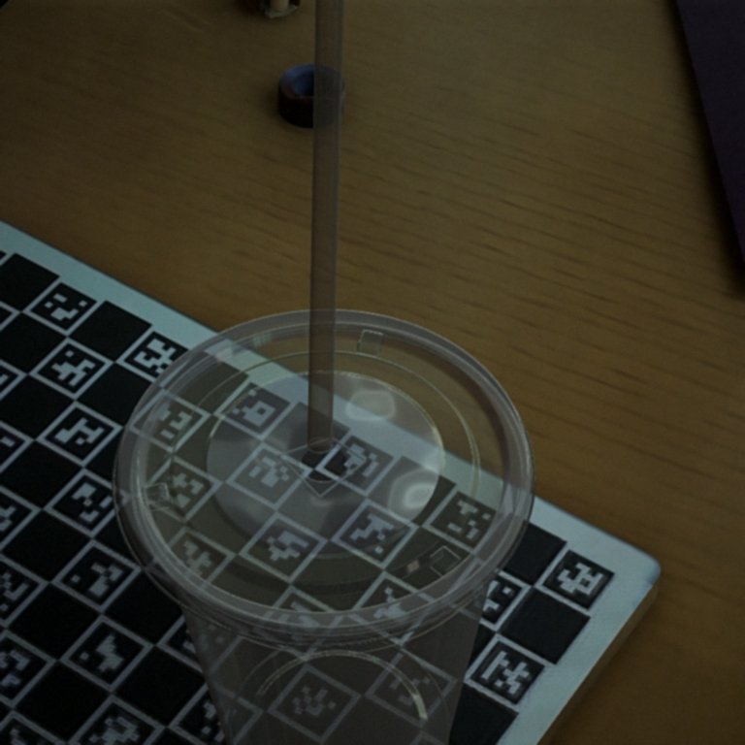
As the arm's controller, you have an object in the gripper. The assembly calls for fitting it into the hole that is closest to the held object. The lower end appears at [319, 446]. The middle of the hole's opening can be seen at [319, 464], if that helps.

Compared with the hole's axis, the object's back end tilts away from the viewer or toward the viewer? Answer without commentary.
Away

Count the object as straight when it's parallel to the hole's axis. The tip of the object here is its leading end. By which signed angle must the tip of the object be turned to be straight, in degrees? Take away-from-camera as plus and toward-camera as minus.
+12°

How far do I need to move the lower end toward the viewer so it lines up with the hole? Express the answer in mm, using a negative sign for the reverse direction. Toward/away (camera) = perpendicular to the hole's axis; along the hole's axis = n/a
-0.5

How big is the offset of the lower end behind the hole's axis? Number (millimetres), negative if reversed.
-0.5

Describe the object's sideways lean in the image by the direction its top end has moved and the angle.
Right, 2°

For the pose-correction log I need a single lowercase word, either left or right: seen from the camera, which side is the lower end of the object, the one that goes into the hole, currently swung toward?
left

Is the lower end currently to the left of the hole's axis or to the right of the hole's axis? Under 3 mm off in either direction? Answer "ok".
ok

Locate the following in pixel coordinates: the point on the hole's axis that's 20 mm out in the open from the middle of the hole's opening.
[318, 409]

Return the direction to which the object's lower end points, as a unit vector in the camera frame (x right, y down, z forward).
[-0.03, 0.81, 0.59]

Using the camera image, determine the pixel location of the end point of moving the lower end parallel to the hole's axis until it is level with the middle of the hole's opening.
[320, 466]

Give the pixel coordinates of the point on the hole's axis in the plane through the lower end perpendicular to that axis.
[318, 444]

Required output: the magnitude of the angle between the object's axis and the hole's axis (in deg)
12
